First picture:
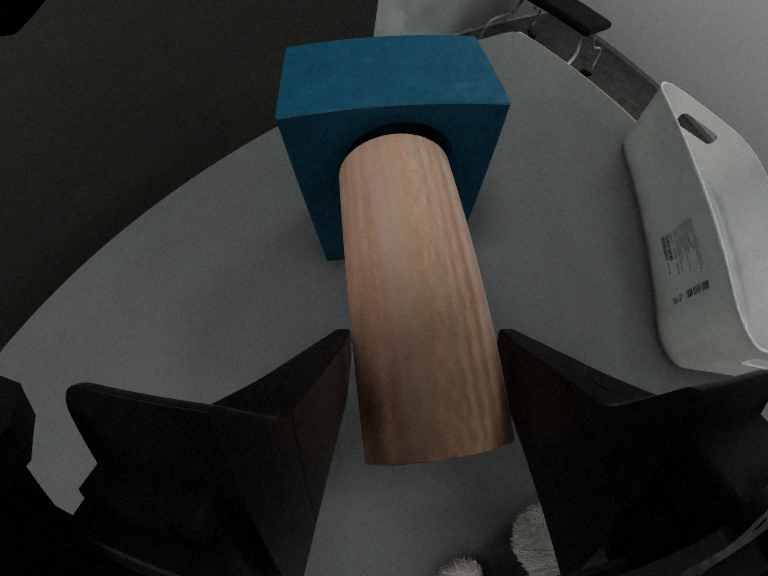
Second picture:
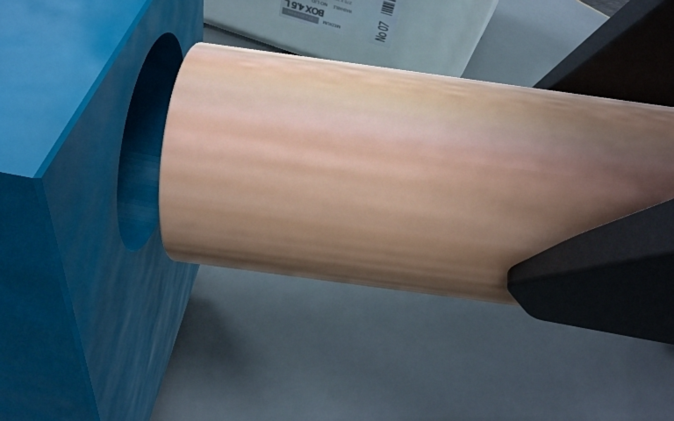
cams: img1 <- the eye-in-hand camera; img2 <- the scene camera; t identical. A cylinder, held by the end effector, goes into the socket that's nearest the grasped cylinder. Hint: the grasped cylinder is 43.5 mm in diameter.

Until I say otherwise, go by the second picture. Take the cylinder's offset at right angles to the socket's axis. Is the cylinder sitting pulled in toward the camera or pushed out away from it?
Pulled in toward the camera, 4 mm.
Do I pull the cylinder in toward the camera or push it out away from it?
Push it out away from the camera, 4 mm.
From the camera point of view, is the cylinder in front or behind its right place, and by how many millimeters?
In front, 4 mm
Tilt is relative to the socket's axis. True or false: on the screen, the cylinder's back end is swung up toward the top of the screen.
True
